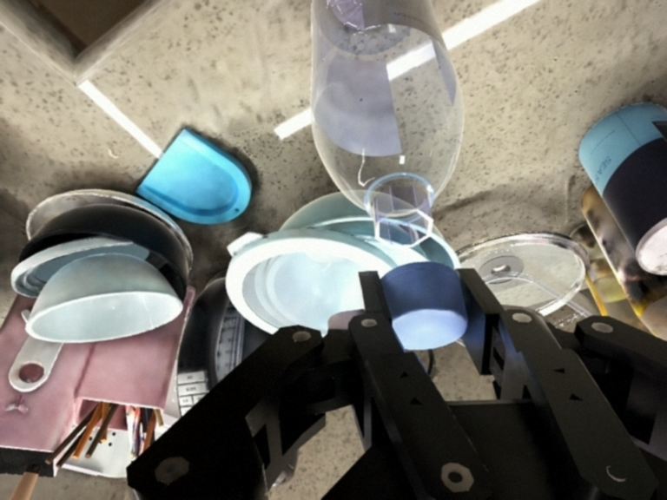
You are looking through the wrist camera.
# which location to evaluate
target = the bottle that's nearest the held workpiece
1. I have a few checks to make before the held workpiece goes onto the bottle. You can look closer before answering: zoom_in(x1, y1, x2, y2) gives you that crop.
zoom_in(320, 160, 510, 350)
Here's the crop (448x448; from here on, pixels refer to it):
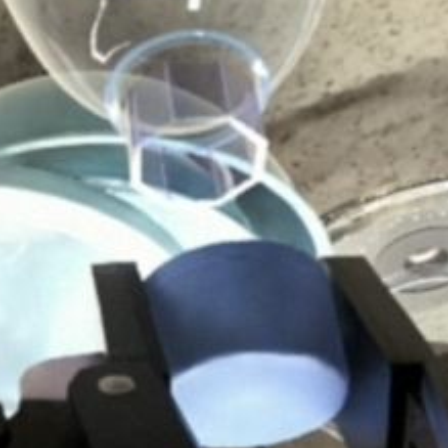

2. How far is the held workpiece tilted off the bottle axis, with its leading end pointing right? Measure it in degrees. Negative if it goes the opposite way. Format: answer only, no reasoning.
0

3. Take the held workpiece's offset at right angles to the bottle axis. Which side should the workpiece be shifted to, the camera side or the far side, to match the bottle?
The far side, 1.6 mm.

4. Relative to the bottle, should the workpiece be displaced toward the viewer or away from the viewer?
Away from the viewer

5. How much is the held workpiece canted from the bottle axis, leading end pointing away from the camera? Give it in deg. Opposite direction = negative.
-1

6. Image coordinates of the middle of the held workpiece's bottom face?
[230, 298]

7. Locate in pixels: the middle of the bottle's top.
[197, 163]

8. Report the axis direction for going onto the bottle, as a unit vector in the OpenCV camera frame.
[-0.02, -0.76, 0.65]

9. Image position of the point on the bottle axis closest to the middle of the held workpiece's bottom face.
[220, 305]

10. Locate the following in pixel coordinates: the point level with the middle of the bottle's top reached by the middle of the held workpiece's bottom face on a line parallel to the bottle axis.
[206, 156]
